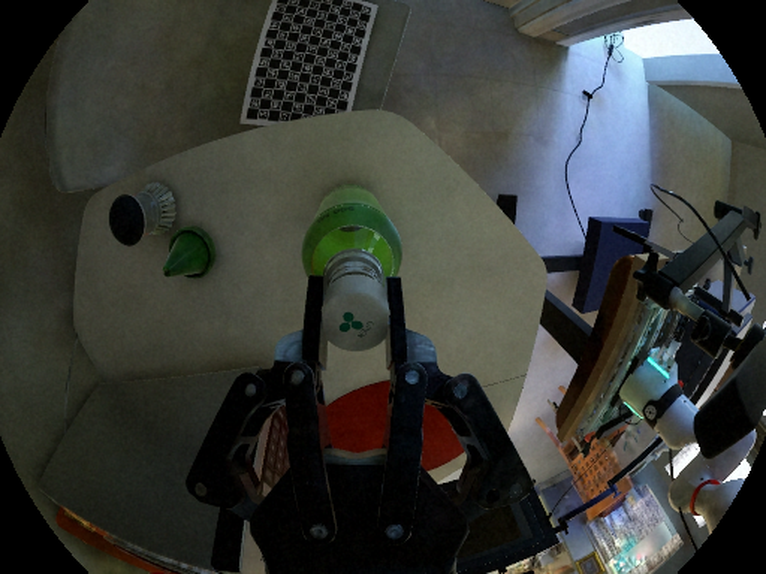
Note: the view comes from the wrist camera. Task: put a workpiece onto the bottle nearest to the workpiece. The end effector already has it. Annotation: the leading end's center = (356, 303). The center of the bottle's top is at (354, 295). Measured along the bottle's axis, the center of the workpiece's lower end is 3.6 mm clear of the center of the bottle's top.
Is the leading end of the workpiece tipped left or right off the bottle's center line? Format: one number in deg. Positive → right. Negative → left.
+3.4
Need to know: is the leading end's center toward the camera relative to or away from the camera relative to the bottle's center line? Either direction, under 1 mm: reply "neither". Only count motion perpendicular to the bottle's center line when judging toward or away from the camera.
Away
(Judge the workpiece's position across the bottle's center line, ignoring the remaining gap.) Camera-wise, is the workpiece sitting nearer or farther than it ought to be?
farther
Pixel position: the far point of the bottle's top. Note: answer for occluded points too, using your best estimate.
(356, 318)
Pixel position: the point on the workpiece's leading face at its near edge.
(354, 273)
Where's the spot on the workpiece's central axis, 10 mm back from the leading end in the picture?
(355, 315)
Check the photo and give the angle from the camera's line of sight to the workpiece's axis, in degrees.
28.9
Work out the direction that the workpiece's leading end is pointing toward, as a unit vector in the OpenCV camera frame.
[-0.06, -0.43, 0.90]
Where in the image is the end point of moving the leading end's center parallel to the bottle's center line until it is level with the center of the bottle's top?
(355, 300)
